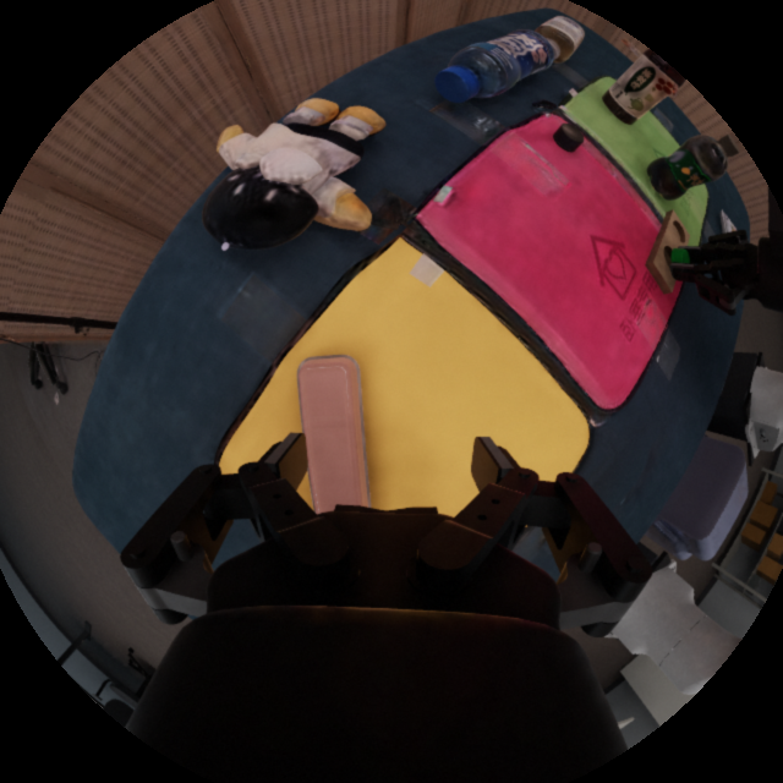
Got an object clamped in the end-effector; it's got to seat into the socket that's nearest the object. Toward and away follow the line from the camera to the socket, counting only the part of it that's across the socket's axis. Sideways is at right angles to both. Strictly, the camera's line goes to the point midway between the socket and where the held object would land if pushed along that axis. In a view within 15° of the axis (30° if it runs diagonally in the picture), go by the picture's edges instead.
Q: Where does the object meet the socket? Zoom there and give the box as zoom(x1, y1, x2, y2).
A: zoom(620, 200, 750, 330)
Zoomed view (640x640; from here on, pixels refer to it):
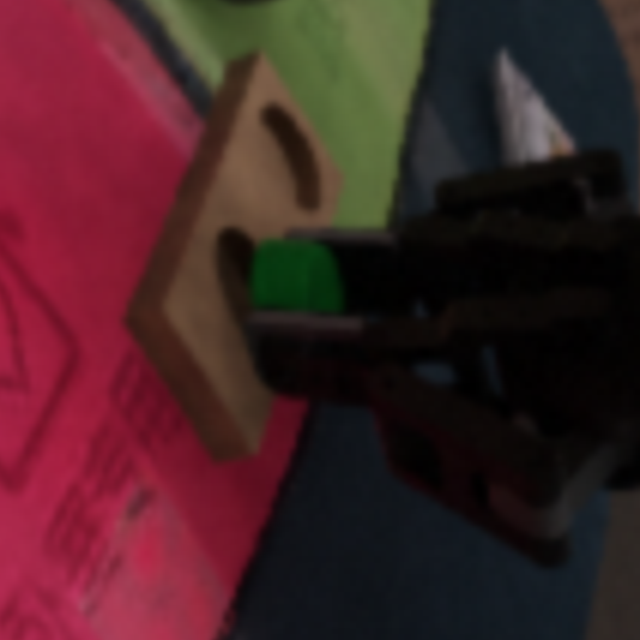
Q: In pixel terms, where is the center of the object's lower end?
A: [270, 294]
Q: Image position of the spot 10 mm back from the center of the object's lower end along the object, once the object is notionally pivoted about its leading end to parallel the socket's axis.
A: [298, 287]
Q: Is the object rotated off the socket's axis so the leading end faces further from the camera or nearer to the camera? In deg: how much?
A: 5° nearer
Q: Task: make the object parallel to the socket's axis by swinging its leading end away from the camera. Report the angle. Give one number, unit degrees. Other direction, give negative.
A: 5
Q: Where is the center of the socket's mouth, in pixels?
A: [249, 286]
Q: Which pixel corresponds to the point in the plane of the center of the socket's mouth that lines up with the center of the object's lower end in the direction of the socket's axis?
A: [255, 299]
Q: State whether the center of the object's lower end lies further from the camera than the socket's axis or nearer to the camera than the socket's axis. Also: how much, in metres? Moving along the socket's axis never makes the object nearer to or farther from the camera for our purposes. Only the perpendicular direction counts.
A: Unclear from this view: somewhere between 0.0020 m nearer and 0.0140 m further. A closer look or another angle would help.
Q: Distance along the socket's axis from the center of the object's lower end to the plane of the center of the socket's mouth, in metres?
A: 0.0054 m
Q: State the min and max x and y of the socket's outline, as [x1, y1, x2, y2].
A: [214, 226, 281, 347]
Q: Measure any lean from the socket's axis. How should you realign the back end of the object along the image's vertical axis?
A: Tilt it up
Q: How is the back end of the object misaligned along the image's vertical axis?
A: Tilted down
